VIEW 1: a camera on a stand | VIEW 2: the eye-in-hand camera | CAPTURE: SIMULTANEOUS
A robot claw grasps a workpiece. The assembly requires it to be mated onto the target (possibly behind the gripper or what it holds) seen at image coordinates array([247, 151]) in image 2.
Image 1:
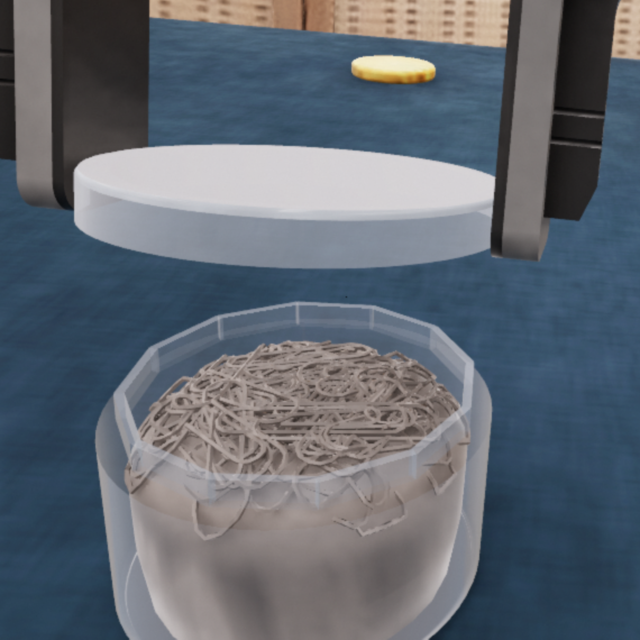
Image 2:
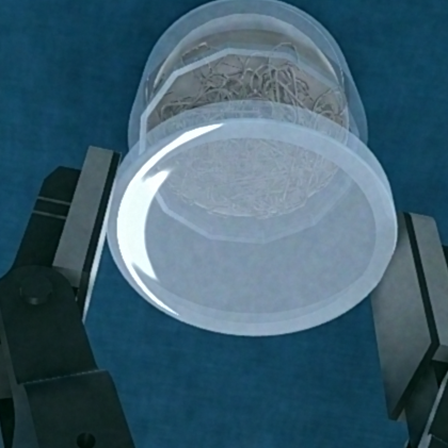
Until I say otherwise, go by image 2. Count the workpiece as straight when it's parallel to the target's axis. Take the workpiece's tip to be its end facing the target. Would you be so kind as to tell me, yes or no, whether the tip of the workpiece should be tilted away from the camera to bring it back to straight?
Yes
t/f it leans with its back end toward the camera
false
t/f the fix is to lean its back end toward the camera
true
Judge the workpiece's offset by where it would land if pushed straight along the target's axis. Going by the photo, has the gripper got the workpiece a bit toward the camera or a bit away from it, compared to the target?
A bit away from the camera, 2.6 mm.
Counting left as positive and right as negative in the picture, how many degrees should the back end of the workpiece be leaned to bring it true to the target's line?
-2°
